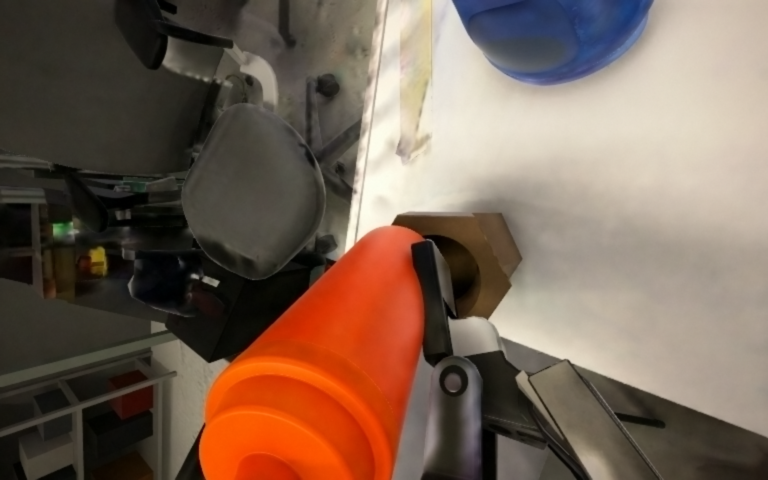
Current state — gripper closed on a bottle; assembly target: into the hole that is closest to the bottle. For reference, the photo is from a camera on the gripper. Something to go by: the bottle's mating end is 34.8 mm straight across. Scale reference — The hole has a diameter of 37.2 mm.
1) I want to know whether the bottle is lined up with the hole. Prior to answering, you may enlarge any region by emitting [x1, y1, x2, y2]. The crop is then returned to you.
[280, 100, 660, 480]
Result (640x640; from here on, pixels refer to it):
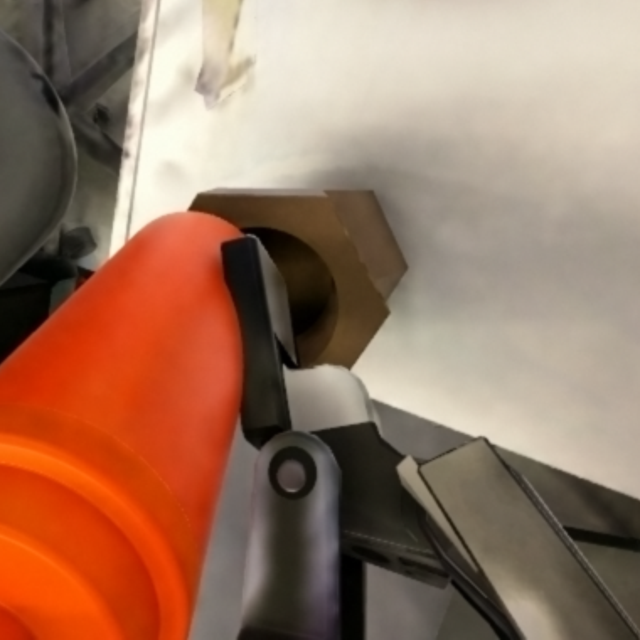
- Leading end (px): (193, 280)
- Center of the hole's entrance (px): (257, 305)
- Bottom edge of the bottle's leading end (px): (195, 347)
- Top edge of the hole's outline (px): (258, 226)
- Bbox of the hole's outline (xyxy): [181, 226, 338, 380]
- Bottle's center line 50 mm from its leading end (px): (129, 392)
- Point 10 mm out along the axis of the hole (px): (254, 315)
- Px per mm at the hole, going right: 4.2
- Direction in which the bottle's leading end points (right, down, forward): [0.23, -0.28, 0.93]
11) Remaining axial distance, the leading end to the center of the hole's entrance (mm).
Hard to tell when looking along the axis: about 0 to 6 mm. A side view would settle it.
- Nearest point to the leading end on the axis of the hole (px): (256, 307)
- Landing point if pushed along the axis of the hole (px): (195, 278)
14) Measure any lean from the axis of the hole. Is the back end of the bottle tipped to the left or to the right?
left
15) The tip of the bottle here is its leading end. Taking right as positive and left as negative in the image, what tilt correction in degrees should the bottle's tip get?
-2°
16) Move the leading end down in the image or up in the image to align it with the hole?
Down
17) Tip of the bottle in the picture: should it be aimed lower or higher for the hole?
lower
